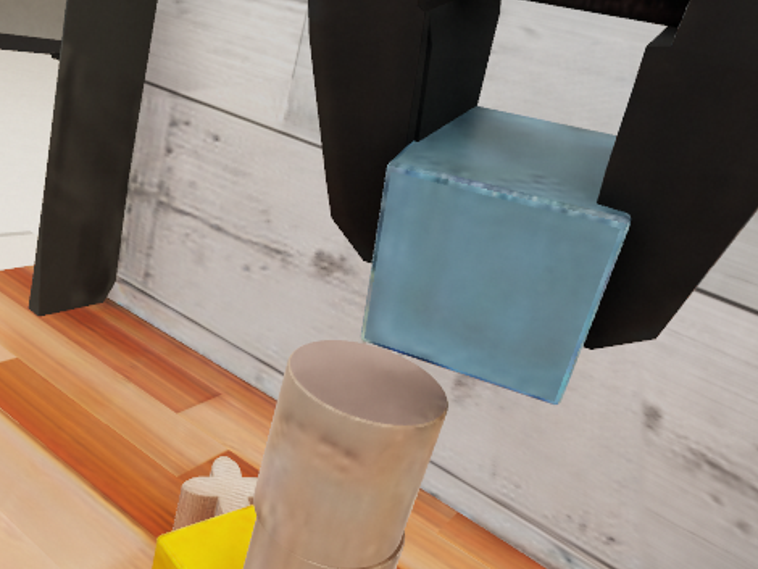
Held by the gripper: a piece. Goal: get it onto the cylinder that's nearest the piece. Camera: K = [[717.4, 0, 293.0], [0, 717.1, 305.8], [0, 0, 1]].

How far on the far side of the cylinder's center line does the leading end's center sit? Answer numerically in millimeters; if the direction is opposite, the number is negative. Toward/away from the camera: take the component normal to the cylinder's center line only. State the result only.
-5

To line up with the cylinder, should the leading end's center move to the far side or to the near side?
far side

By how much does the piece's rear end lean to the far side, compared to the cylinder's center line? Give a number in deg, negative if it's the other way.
-13

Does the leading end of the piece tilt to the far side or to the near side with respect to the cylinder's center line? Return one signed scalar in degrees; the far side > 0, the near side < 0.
+13

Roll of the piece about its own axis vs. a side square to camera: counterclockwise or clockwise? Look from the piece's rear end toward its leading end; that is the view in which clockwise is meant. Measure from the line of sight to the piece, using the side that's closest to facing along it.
clockwise

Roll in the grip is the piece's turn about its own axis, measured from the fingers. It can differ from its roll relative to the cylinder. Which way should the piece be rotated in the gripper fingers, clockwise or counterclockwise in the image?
Clockwise

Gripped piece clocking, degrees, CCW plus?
+8°

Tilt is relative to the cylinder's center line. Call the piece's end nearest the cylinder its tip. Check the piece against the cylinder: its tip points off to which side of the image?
Right

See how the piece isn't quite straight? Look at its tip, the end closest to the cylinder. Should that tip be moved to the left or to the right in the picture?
Left

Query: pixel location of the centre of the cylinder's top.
(368, 378)

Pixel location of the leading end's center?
(479, 321)

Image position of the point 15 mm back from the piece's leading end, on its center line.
(502, 237)

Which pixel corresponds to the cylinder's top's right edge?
(450, 406)

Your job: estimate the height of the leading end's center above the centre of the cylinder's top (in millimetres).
18

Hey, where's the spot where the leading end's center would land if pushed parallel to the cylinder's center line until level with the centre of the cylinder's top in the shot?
(444, 417)
